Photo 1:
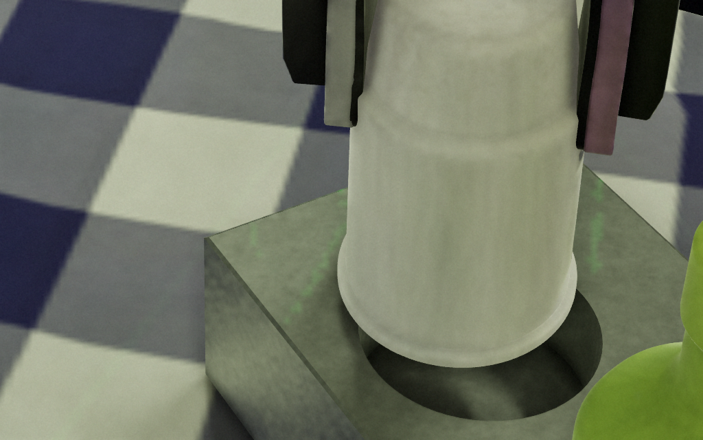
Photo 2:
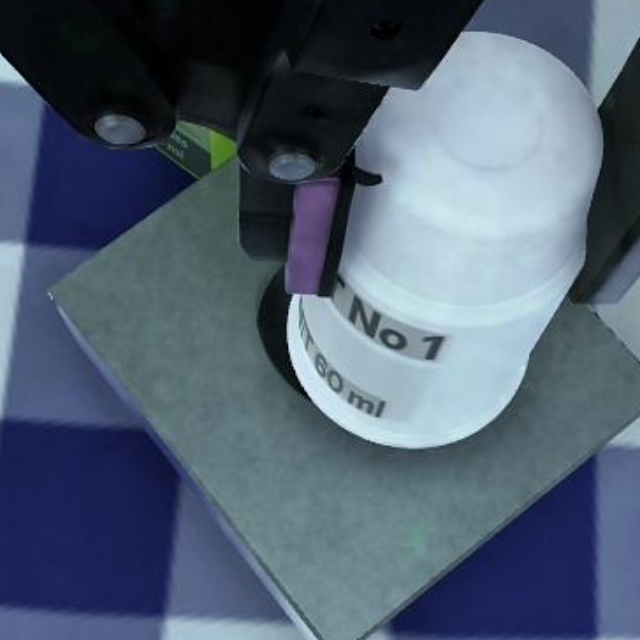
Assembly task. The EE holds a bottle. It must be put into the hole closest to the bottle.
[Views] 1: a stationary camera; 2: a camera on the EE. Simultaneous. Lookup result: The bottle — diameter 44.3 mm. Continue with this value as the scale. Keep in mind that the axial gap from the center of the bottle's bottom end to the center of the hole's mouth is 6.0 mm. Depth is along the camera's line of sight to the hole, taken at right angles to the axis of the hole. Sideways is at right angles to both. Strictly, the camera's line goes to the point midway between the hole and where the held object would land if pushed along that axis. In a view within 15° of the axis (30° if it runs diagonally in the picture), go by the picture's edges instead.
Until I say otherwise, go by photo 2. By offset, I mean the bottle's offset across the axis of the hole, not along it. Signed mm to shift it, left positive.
7.8 mm
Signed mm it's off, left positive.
-7.8 mm
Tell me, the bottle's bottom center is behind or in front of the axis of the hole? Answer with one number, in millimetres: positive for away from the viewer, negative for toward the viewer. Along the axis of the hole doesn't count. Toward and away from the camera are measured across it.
-5.2
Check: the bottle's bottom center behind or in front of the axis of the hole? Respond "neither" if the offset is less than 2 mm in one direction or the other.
In front
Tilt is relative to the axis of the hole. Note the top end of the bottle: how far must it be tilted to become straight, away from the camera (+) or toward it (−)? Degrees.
-6°
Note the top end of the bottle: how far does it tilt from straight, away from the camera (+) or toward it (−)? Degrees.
6°
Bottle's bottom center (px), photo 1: [456, 275]
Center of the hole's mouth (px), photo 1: [480, 330]
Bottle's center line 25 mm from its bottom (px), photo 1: [463, 180]
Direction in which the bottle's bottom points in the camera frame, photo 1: [-0.01, 0.68, 0.73]
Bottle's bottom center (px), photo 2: [407, 333]
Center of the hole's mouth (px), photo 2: [373, 304]
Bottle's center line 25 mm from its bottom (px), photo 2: [429, 275]
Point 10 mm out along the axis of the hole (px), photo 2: [378, 287]
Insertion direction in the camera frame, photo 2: [0.01, 0.25, 0.97]
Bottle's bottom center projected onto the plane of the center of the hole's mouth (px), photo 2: [403, 342]
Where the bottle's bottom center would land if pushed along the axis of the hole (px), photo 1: [453, 298]
